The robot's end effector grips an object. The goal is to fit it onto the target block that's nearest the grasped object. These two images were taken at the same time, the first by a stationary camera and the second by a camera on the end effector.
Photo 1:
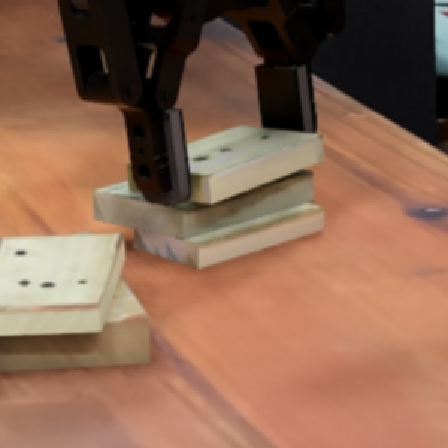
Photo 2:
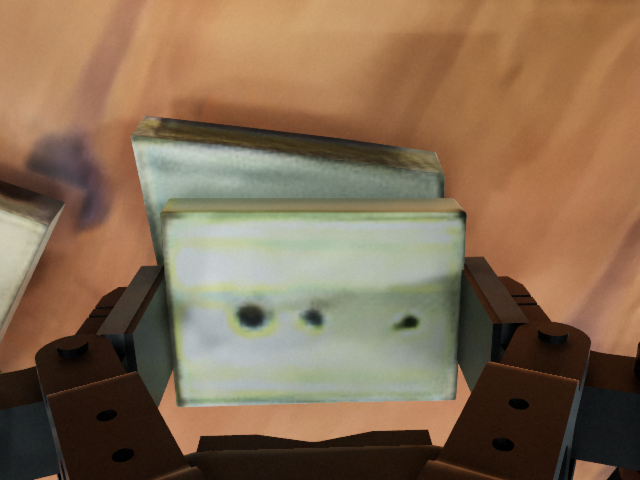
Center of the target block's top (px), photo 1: (203, 180)
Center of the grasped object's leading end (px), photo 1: (226, 176)
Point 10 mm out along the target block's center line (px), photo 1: (201, 156)
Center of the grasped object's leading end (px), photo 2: (312, 292)
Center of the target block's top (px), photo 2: (297, 249)
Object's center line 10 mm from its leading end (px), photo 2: (312, 311)
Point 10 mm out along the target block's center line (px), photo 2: (297, 268)
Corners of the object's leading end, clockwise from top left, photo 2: (164, 198), (456, 193), (445, 377), (182, 382)
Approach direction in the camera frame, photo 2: [-0.03, -0.41, 0.91]
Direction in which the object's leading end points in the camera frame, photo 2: [-0.01, -0.34, 0.94]
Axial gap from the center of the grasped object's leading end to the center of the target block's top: 2.5 mm
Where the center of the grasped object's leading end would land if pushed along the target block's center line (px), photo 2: (312, 287)
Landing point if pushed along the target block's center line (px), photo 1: (227, 182)
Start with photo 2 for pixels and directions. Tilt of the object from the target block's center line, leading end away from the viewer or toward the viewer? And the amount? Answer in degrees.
Away, 4 deg
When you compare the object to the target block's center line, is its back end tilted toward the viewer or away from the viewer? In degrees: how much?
Toward, 4 deg
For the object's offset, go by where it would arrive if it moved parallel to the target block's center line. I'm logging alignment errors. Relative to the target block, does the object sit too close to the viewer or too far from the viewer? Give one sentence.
It sits too far from the viewer.
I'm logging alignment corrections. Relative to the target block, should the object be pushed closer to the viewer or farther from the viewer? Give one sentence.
It should be pushed closer to the viewer.
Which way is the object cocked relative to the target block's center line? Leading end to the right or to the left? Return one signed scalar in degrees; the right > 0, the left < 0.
1
